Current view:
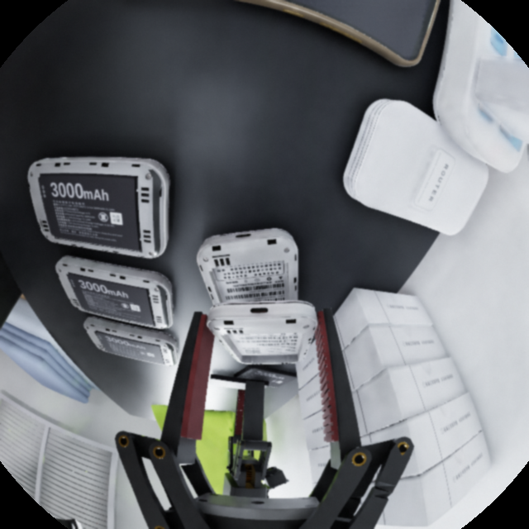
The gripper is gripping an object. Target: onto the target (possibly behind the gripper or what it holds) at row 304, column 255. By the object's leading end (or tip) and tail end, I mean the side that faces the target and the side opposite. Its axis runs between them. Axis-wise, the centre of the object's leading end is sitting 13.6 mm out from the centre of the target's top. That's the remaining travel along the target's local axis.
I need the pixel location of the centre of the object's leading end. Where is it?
(266, 332)
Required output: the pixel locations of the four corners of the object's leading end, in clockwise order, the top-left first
(206, 299), (314, 296), (301, 349), (239, 350)
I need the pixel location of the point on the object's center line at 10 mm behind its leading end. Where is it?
(266, 345)
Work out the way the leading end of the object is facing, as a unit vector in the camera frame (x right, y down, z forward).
[0.00, -0.80, 0.60]
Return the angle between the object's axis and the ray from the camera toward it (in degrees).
70 degrees
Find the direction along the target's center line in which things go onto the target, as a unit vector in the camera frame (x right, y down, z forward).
[-0.05, -0.65, 0.76]
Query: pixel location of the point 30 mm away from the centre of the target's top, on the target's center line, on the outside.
(256, 340)
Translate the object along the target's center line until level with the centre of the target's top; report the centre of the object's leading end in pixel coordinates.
(265, 317)
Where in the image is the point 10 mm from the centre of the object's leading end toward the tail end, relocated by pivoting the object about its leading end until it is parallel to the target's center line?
(267, 343)
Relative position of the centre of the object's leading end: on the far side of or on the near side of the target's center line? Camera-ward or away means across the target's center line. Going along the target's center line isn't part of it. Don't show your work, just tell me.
Far side
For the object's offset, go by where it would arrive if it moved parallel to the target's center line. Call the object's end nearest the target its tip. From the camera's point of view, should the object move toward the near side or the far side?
Toward the near side.
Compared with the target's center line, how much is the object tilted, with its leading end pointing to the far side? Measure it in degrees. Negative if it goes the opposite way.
-13
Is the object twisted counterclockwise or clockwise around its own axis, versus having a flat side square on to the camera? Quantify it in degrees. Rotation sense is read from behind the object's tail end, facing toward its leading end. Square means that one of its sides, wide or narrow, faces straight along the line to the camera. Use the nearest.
Counterclockwise, 4 degrees
